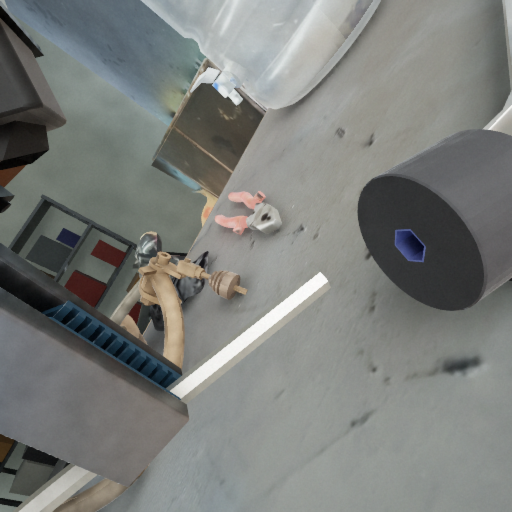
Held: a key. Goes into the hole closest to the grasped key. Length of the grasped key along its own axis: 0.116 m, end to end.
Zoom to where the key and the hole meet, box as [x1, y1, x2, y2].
[180, 100, 480, 400]
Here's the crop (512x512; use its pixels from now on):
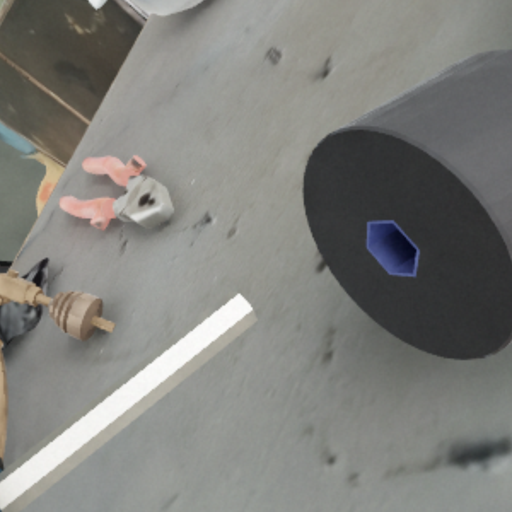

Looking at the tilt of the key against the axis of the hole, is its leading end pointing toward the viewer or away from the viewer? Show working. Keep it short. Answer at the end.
If it were straight, the key would be seen about 71° from end-on
It's seen about 77° from end-on
Its tail end leans 77 - 71 = 6° away from the viewer, so its leading end points toward the viewer
So: Toward

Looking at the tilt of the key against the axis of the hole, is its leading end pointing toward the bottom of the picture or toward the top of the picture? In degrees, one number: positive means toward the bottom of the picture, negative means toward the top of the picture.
-7

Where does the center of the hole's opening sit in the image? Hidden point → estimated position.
(391, 248)

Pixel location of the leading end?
(244, 305)

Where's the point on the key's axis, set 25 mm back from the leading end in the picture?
(137, 392)

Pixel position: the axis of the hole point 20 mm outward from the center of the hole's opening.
(308, 301)

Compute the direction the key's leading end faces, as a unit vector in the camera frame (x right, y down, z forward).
[0.78, -0.61, 0.12]

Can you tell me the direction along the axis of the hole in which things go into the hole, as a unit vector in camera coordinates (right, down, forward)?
[0.85, -0.49, 0.20]

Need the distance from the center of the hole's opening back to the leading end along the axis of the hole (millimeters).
30.4

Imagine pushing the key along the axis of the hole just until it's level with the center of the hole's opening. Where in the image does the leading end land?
(371, 225)
